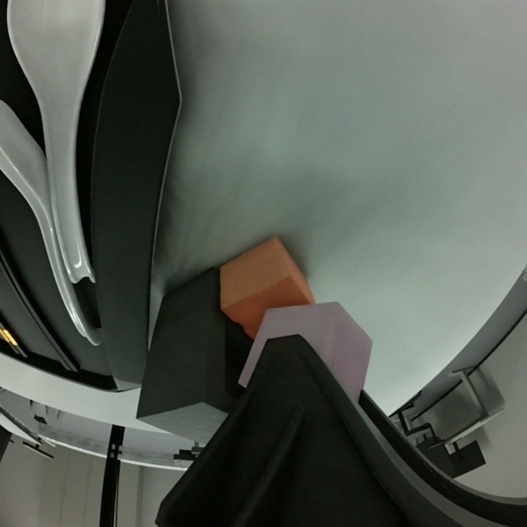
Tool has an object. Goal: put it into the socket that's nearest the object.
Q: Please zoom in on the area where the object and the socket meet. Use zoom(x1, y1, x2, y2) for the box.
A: zoom(170, 250, 360, 440)
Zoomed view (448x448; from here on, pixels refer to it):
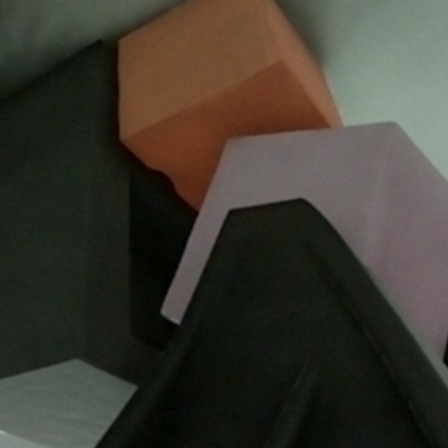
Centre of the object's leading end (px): (256, 261)
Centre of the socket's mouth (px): (189, 285)
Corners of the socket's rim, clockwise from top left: (129, 167), (228, 250), (248, 393), (129, 335)
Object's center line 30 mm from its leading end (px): (399, 271)
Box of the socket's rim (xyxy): [129, 167, 248, 393]
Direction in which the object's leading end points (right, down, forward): [-0.69, 0.18, 0.70]
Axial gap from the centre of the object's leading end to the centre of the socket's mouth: 15 mm
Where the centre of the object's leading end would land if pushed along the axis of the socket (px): (190, 287)

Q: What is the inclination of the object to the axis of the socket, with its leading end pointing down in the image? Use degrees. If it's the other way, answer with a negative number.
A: -21.1

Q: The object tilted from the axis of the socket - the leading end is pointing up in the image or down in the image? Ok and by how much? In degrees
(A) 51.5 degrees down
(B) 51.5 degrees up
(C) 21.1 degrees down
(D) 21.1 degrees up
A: D

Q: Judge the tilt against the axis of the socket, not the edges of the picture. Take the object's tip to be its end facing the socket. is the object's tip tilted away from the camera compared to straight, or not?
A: yes

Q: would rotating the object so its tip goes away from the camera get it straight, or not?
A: no

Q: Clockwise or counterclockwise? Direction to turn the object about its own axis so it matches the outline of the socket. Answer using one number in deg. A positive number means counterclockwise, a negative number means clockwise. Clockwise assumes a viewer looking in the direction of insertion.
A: -0.7

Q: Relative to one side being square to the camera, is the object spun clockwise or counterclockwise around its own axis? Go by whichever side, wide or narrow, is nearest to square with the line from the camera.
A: Clockwise
